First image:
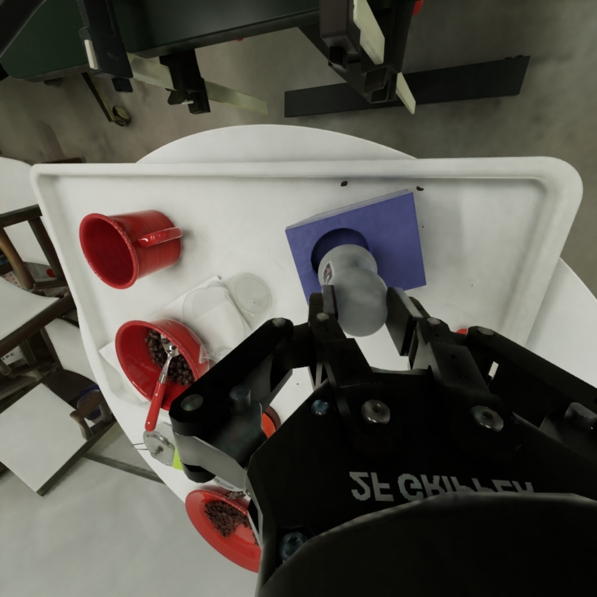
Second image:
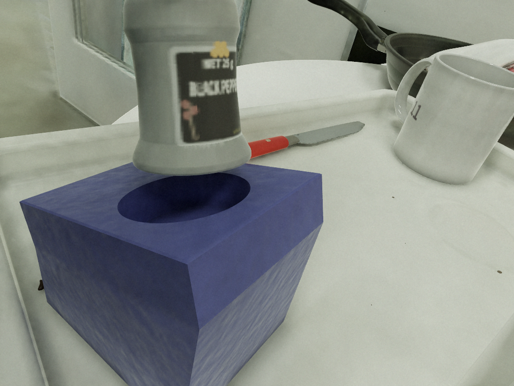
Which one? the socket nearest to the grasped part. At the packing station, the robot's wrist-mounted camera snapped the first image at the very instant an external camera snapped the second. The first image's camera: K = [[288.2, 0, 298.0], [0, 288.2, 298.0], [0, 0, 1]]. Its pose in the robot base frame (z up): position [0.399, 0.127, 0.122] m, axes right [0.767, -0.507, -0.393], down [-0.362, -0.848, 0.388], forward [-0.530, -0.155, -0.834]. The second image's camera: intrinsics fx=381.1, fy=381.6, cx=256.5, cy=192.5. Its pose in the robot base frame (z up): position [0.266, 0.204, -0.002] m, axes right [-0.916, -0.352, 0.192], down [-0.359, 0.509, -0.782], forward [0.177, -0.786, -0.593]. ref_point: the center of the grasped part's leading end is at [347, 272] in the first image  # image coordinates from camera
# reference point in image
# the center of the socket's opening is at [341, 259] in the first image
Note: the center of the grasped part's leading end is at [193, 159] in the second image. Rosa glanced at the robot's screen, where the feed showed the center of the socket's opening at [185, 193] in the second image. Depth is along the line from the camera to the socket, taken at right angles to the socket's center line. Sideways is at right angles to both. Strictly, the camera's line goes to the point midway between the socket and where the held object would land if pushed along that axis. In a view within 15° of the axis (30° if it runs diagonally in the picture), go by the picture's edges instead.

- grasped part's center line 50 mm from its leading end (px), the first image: [356, 300]
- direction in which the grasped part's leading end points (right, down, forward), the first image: [0.04, -0.43, 0.90]
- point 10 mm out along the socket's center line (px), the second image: [181, 168]
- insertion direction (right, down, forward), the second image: [0.09, 0.93, 0.37]
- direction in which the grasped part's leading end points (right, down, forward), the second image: [0.02, 0.94, 0.34]
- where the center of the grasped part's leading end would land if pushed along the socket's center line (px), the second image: [197, 186]
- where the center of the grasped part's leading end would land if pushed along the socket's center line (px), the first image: [345, 268]
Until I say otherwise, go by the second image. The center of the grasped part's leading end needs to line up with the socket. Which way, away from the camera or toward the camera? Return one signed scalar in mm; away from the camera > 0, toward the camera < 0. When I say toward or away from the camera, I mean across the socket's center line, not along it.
-5.6
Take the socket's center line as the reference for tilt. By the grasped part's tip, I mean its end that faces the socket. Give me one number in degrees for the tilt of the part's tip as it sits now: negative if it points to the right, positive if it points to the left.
+4.3°
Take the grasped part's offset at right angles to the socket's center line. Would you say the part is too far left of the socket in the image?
No
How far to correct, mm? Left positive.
5.1 mm
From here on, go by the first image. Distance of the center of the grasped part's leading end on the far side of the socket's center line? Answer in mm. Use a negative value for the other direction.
7.5
